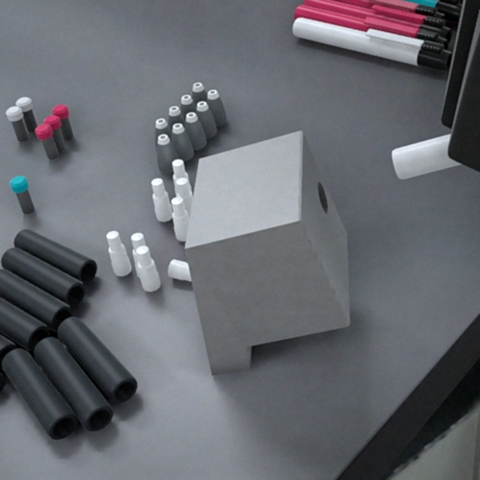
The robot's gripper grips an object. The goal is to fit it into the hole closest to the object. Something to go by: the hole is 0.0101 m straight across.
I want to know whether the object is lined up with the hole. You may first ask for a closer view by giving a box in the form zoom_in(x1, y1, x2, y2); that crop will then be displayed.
zoom_in(280, 130, 460, 310)
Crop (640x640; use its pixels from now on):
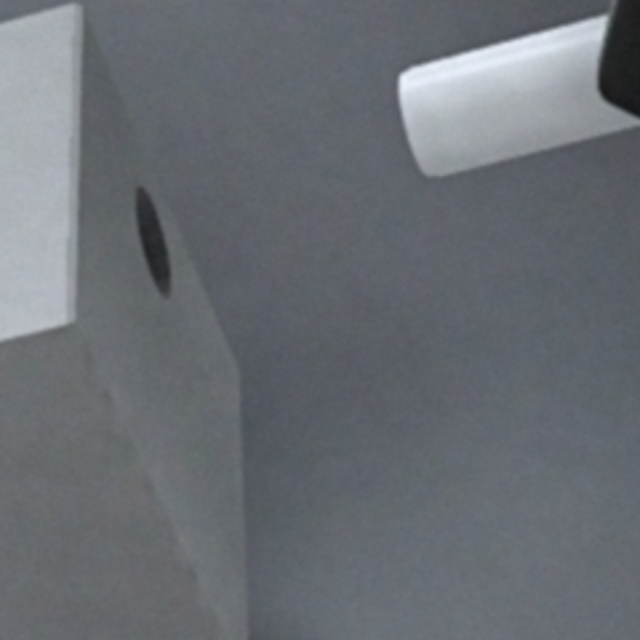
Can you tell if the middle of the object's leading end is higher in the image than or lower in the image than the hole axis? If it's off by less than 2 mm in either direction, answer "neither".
higher
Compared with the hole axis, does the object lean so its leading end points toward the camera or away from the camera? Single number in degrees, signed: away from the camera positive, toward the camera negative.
4.2
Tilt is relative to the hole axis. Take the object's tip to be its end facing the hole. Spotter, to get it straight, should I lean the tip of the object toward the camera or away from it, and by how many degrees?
Toward the camera, 4.2°
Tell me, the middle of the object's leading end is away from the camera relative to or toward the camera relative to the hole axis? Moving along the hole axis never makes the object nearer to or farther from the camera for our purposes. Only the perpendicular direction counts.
away
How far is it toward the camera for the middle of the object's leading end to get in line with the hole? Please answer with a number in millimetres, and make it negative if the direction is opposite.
7.1
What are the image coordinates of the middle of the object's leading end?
(415, 125)
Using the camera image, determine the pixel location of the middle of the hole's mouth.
(153, 242)
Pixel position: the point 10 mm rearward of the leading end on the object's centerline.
(529, 95)
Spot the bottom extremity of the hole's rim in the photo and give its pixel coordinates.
(167, 299)
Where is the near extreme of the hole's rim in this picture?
(141, 245)
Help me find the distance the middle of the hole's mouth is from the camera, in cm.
25.8 cm
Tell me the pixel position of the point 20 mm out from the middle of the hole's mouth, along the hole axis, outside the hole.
(380, 185)
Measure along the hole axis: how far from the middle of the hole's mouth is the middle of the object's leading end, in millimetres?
23.2 mm
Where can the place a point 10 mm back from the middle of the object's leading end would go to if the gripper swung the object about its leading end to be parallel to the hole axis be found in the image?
(530, 95)
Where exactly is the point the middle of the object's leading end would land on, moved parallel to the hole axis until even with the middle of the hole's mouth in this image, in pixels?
(157, 191)
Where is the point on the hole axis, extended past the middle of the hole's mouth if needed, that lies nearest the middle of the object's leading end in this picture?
(417, 175)
